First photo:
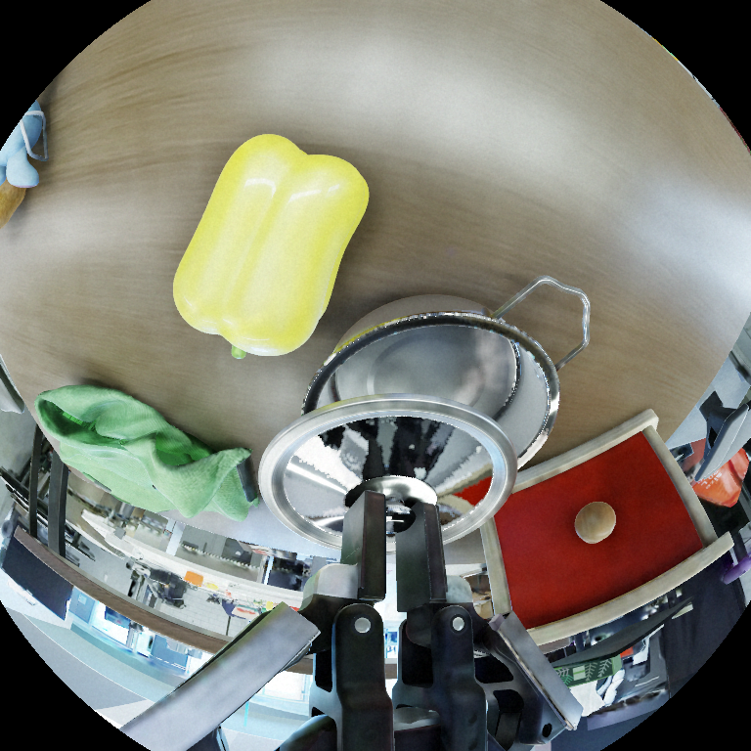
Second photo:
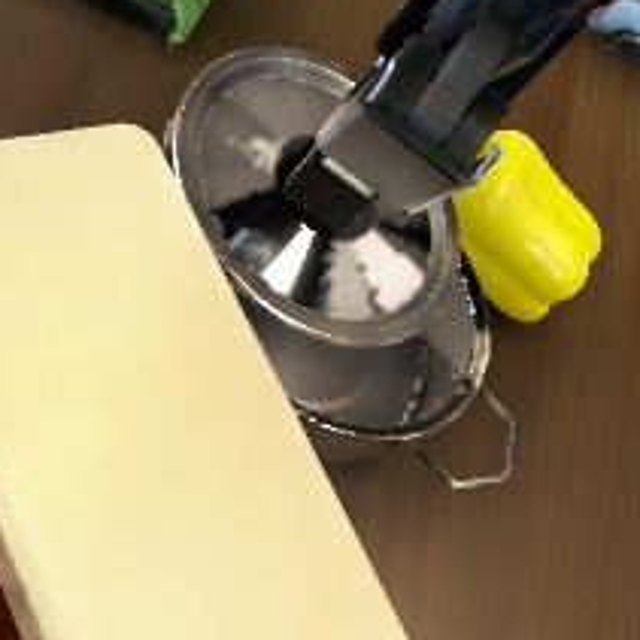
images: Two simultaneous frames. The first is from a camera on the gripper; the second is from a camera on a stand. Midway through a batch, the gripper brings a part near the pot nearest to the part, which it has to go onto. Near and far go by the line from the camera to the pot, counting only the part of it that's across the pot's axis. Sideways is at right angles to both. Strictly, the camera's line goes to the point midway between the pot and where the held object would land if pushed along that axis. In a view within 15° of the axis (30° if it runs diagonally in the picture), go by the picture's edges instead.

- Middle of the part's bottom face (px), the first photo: (389, 495)
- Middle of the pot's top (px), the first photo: (435, 436)
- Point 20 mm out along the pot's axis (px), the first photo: (442, 481)
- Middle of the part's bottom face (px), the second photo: (319, 194)
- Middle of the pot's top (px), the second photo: (347, 283)
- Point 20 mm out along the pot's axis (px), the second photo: (380, 248)
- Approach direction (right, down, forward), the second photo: [-0.46, 0.55, 0.70]
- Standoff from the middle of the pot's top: 15 mm
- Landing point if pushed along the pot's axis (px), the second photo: (296, 221)
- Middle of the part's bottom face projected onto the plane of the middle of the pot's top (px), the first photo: (389, 464)
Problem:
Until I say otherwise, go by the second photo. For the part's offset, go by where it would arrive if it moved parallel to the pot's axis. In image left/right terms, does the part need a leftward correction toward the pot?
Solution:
No
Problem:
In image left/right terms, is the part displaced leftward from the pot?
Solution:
Yes
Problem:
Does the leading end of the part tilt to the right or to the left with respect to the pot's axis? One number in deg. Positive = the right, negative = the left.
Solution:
-6
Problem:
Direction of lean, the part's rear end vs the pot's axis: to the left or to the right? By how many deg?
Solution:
Right, 6°
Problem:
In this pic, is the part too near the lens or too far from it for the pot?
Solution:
Too far
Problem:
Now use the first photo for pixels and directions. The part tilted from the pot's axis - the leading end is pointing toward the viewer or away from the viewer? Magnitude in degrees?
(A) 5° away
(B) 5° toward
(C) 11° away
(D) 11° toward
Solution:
A
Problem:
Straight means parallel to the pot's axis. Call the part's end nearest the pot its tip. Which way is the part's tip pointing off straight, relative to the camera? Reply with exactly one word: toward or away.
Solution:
away
